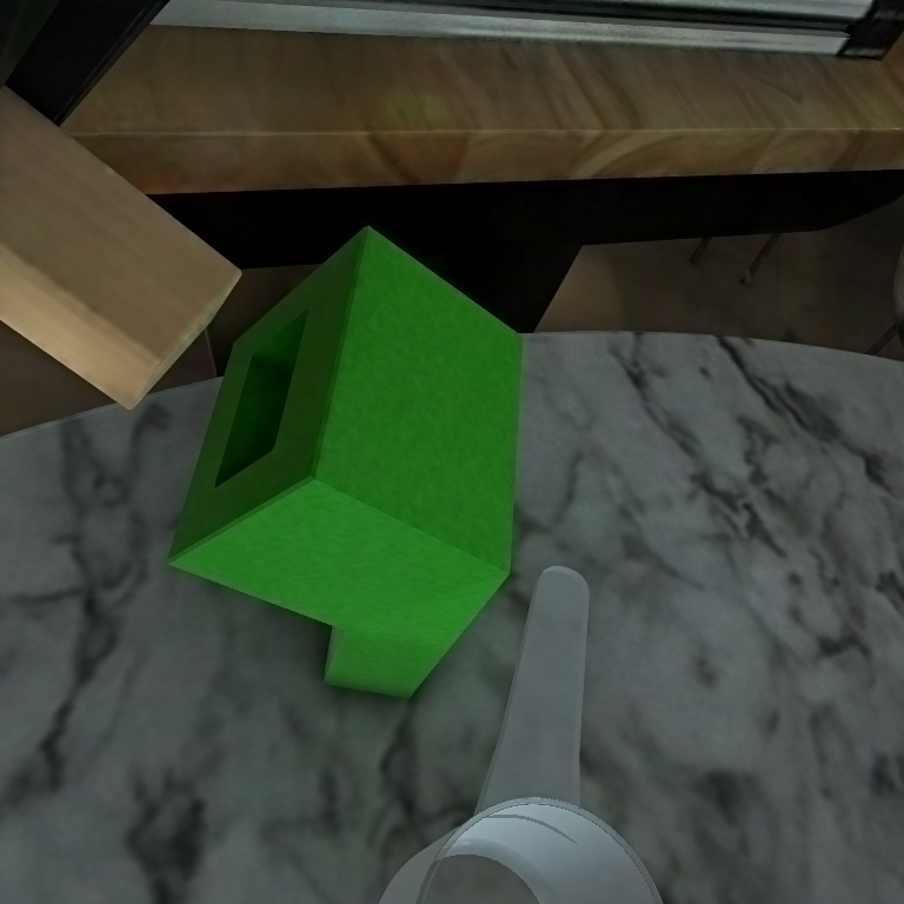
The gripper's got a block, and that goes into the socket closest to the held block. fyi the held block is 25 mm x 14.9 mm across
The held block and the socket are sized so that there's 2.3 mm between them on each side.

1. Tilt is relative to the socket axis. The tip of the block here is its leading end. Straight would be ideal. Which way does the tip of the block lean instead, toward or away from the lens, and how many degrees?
Toward the lens, 16.9°
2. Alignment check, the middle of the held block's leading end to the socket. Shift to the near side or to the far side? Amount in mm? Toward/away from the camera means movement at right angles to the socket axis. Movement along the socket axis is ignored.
3 mm to the far side
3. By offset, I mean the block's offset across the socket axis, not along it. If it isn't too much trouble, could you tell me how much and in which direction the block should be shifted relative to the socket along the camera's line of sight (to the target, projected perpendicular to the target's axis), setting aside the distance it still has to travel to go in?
3 mm away from the camera
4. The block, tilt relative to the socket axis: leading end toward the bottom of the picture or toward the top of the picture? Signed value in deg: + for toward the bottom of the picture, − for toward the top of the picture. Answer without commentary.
8.8
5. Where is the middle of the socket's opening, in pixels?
(262, 396)
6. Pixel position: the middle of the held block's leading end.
(188, 340)
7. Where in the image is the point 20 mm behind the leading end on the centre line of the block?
(76, 256)
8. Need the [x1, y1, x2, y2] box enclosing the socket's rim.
[213, 306, 309, 489]
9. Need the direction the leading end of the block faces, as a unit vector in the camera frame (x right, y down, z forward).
[0.76, 0.59, 0.25]
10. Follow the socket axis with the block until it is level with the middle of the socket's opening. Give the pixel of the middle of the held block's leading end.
(274, 386)
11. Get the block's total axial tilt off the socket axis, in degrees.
19.0
